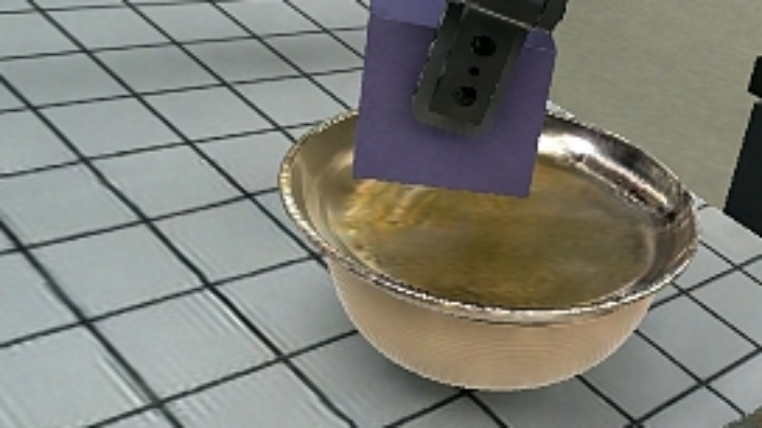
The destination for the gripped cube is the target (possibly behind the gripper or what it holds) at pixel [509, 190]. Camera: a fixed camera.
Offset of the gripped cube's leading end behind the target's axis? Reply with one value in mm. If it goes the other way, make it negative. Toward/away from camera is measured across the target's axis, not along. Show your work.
Bottom at [442, 151], target at [509, 190]
Gap along the axis ≈ 17.5 mm
Pushed straight in, it lands at [437, 195]
Its miss has a component of 13.9 px toward the viewer
Scale that way ≈ 1.51 px/mm
Offset = 13.9 / 1.51 = 9.2 mm
Answer: -9.2
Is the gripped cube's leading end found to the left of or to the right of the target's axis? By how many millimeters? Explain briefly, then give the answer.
Bottom at [442, 151], target at [509, 190]
Gap along the axis ≈ 17.5 mm
Pushed straight in, it lands at [437, 195]
Its miss has a component of 70.1 px to the left
Scale that way ≈ 3.1 px/mm
Offset = 70.1 / 3.1 = 22.6 mm
Answer: 22.6 mm left
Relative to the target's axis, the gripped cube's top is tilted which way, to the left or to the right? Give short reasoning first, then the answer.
Bottom at [442, 151]
10 mm back along its center line: [446, 124]
If it were straight, that would be at [445, 124]
The difference has a component of 1.3 px to the right
At about 3.36 px/mm, that's 1.3 / 3.36 = 0.4 mm
Its top leans asin(0.4 / 10) = 2° that way, so its bottom points to the left
Answer: right
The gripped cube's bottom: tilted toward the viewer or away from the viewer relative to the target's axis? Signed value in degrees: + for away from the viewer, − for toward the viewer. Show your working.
If it were straight, the gripped cube would be seen about 60° from end-on
It's seen about 63° from end-on
Its top leans 63 - 60 = 3° away from the viewer, so its bottom points toward the viewer
Answer: -3
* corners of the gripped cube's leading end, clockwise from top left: [361, 105], [516, 128], [528, 198], [351, 178]
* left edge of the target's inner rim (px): [292, 162]
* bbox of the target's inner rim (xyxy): [292, 101, 691, 309]
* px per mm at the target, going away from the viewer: 1.5
